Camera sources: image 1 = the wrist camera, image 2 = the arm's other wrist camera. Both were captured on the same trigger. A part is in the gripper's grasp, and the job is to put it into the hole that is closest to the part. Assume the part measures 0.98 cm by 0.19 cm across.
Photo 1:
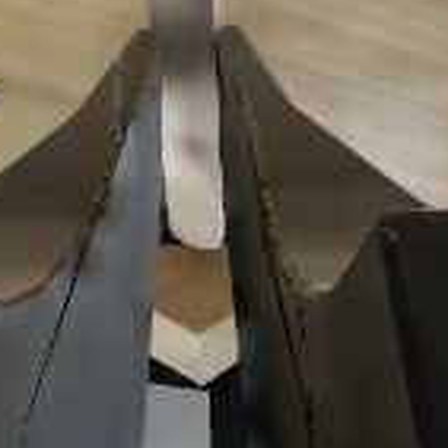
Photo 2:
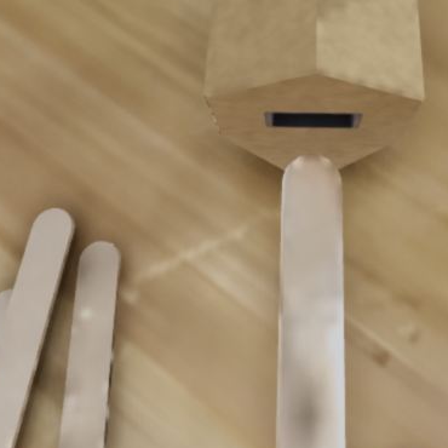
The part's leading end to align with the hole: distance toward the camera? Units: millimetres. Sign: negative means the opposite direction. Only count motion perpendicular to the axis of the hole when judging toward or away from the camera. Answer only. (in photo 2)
-7.0
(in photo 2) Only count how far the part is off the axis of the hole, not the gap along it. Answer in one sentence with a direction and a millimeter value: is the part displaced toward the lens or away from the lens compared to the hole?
It is displaced 7.0 mm toward the lens.
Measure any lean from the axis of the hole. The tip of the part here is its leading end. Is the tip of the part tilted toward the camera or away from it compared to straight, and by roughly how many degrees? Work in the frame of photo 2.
Toward the camera, 3°
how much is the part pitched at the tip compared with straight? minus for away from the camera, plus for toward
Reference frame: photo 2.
+3°
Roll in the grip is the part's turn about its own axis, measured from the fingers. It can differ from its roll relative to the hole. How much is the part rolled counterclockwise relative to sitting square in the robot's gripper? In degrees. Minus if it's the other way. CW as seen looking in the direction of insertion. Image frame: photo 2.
-19
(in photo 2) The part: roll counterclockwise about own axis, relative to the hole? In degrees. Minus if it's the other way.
-20
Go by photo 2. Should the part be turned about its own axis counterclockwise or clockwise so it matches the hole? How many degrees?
counterclockwise, 20 degrees
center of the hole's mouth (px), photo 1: (196, 224)
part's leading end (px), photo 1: (197, 242)
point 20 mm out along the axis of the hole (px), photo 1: (194, 180)
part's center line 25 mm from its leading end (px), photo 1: (193, 178)
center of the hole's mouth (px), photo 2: (313, 120)
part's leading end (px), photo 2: (312, 155)
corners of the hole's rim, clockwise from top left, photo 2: (270, 113), (356, 114), (352, 127), (272, 126)
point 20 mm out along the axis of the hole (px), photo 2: (312, 232)
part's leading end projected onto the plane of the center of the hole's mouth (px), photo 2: (313, 106)
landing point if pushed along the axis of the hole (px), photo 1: (198, 260)
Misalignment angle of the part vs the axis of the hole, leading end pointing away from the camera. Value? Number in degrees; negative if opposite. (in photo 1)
-3
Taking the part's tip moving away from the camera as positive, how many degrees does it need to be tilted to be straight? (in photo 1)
3°
